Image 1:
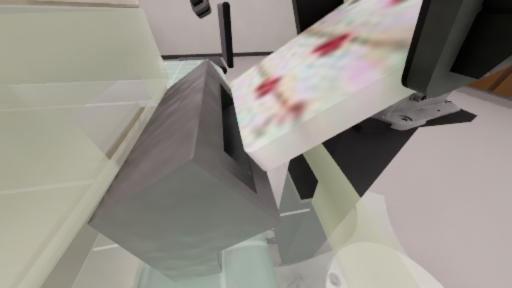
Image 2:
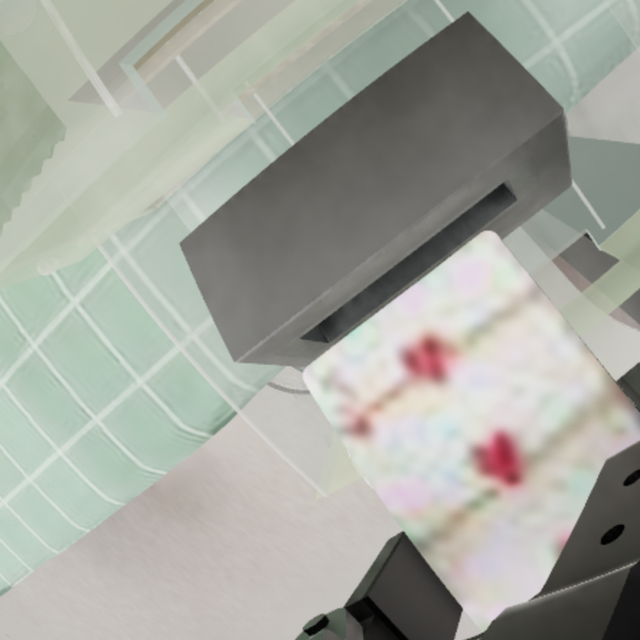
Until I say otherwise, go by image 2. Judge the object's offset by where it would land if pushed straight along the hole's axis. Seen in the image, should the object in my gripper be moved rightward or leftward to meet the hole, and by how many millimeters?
Rightward, 8 mm
